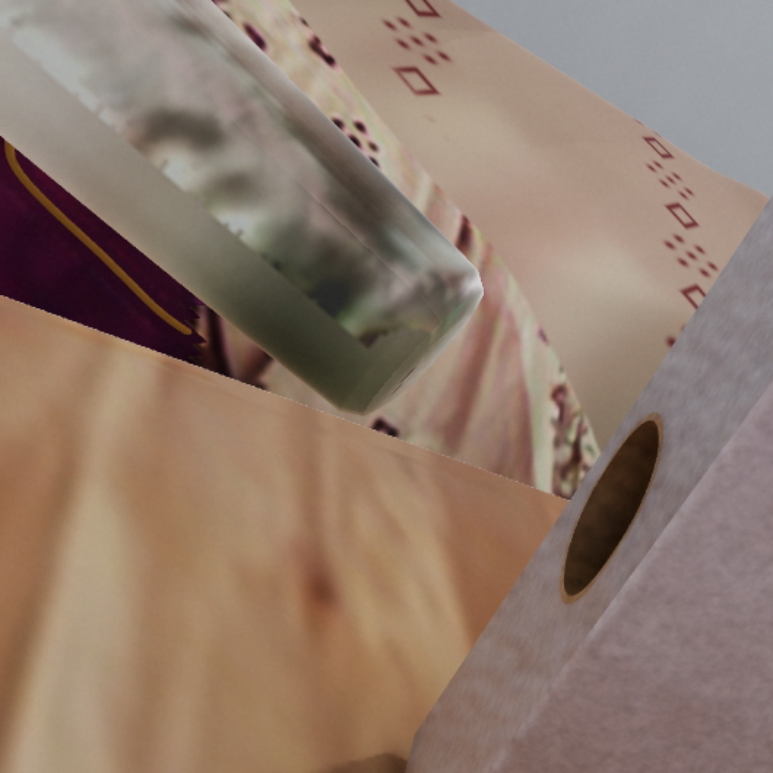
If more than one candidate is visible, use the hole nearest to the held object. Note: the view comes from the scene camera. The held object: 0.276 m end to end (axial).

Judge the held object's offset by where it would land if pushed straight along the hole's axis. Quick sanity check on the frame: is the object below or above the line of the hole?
Above
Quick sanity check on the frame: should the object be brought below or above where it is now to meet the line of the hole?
Below
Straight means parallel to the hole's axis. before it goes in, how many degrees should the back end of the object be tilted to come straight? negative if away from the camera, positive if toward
+7°
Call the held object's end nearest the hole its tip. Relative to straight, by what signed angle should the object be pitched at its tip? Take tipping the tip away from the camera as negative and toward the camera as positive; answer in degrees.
-7°
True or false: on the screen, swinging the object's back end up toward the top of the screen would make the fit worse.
True
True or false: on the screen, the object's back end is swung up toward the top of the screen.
True
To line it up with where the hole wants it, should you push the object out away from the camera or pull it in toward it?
Push out
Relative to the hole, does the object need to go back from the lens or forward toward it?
Back from the lens, 8.0 mm.
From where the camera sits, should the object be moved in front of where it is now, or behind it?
behind
